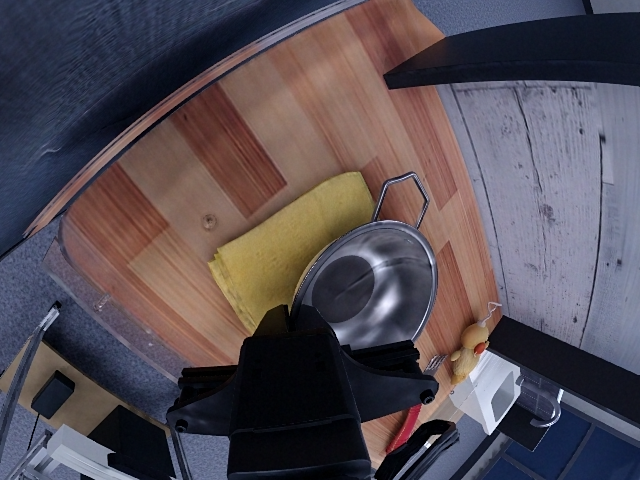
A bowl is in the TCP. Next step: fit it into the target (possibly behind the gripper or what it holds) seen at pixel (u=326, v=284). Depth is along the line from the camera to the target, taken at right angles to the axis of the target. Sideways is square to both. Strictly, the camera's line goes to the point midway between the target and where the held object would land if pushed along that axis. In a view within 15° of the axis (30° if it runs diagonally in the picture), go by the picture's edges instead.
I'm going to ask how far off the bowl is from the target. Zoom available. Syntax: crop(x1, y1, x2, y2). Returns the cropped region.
crop(120, 130, 450, 460)
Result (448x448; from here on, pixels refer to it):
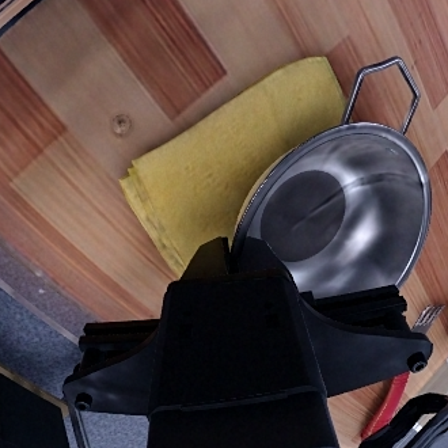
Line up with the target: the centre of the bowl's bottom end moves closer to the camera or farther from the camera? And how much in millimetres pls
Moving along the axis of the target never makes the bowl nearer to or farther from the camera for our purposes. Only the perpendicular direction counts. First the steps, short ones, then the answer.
Leading end at (304, 217), target at (279, 210)
Gap along the axis ≈ 5.5 mm
Pushed straight in, it lands at (297, 213)
Its miss has a component of 16.2 px farther from the camera
Scale that way ≈ 1.71 px/mm
Offset = 16.2 / 1.71 = 9.5 mm
Answer: closer, 9.5 mm
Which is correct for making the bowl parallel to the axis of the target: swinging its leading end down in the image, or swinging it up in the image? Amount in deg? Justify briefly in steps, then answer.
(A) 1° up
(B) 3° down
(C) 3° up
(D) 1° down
Leading end at (304, 217)
30 mm back along its center line: (343, 247)
If it were straight, that would be at (347, 243)
The difference has a component of 4.5 px down in the image
At about 2.54 px/mm, that's 4.5 / 2.54 = 1.8 mm
Its back end leans asin(1.8 / 30) = 3° that way, so its leading end points up in the image
Answer: B
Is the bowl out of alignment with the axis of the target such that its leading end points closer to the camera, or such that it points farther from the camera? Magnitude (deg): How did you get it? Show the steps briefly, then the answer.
If it were straight, the bowl would be seen about 42° from end-on
It's seen about 41° from end-on
Its back end leans 42 - 41 = 1° closer to the camera, so its leading end points farther from the camera
Answer: farther, 1°
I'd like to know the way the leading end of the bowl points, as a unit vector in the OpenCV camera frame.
[-0.46, -0.27, 0.84]
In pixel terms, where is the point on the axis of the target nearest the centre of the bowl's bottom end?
(286, 214)
